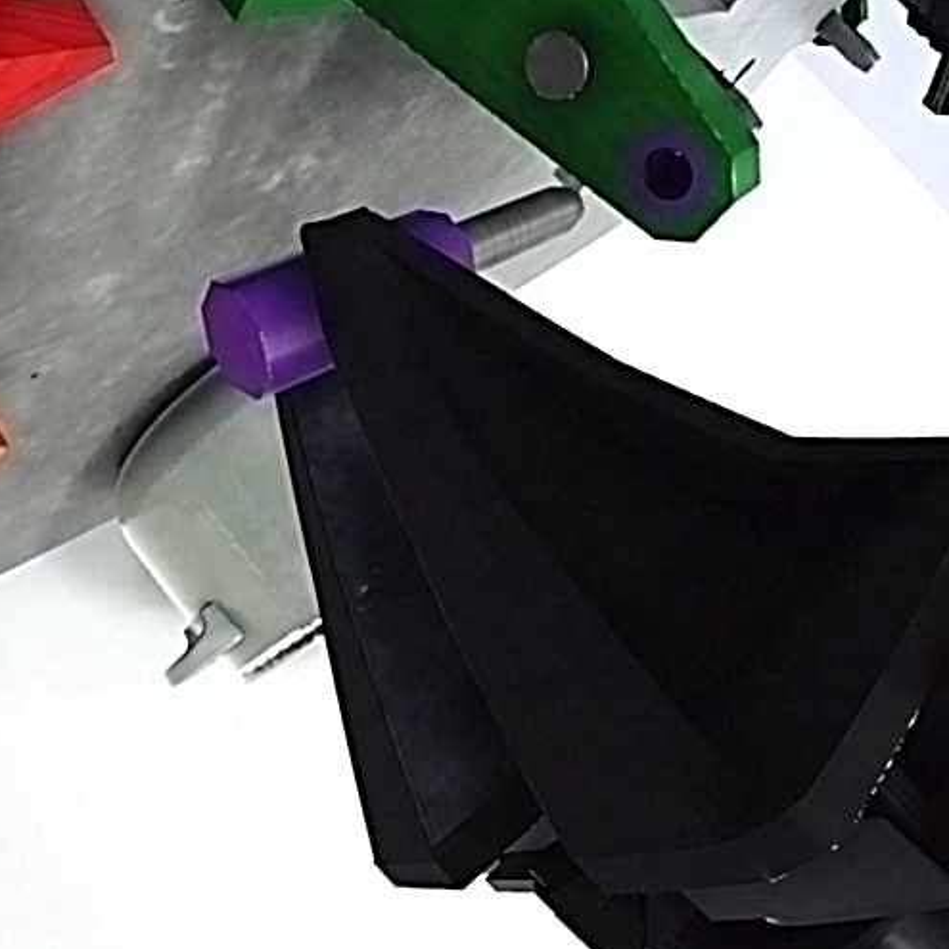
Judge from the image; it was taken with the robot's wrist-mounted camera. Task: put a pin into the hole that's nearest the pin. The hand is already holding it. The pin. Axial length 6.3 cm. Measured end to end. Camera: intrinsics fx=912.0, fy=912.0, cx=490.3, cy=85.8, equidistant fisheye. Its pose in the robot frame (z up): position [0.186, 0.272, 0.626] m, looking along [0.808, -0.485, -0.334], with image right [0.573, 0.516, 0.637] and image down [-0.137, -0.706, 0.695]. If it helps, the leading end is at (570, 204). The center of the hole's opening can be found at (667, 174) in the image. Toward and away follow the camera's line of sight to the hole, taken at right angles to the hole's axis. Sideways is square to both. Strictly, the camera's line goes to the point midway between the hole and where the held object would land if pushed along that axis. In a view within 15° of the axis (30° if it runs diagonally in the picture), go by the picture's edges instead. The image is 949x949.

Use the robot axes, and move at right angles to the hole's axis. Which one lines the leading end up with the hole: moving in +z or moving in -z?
+z
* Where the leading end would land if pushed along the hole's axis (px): (654, 164)

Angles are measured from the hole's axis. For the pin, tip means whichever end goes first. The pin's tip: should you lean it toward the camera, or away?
away

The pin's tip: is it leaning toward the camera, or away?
toward

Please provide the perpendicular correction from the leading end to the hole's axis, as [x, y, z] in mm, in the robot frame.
[0.0, 0.7, 3.1]

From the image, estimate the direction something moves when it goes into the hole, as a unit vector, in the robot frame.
[1.00, 0.00, 0.01]

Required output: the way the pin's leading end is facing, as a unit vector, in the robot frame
[0.99, 0.13, 0.08]

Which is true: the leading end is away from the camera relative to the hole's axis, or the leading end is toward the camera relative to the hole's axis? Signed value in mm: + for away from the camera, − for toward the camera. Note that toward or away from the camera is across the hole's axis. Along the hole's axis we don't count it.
1.7

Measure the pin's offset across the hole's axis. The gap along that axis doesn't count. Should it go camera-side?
Yes.
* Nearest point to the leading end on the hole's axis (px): (585, 215)
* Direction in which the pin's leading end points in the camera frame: [0.68, -0.17, 0.71]
